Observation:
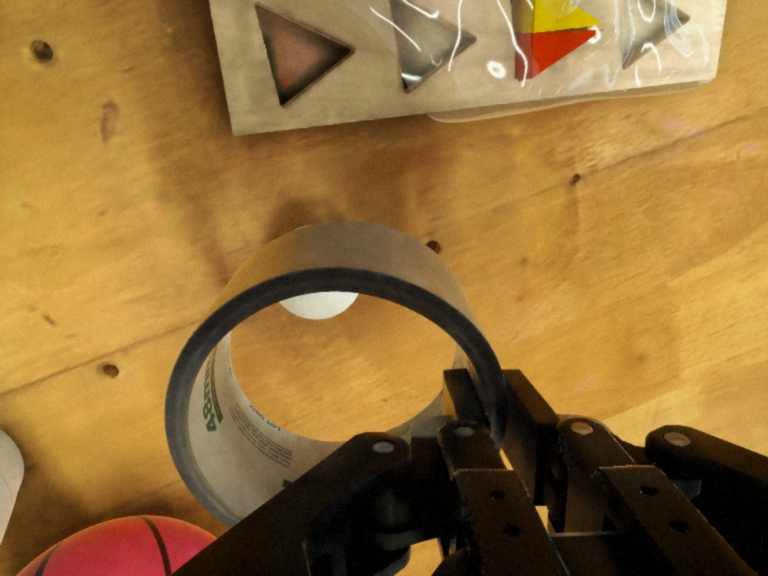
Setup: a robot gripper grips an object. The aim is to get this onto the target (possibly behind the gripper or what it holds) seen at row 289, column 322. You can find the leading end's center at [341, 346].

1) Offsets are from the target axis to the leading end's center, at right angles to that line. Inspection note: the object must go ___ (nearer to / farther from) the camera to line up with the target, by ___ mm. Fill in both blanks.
Nearer to, 9 mm
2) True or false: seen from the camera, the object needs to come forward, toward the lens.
True
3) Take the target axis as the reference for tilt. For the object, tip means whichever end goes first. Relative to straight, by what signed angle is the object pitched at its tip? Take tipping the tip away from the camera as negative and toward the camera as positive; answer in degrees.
-6°
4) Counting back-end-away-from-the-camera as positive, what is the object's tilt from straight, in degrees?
-6 degrees
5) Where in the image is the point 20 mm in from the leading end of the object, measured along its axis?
[338, 374]
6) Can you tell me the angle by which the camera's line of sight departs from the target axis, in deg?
23
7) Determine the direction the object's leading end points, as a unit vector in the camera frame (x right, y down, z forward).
[-0.02, -0.34, 0.94]
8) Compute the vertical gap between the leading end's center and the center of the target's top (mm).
32
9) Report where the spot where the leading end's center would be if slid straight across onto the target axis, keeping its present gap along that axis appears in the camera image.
[335, 324]
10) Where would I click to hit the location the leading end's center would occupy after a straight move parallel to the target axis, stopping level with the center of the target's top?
[328, 308]
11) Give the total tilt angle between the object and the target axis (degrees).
12
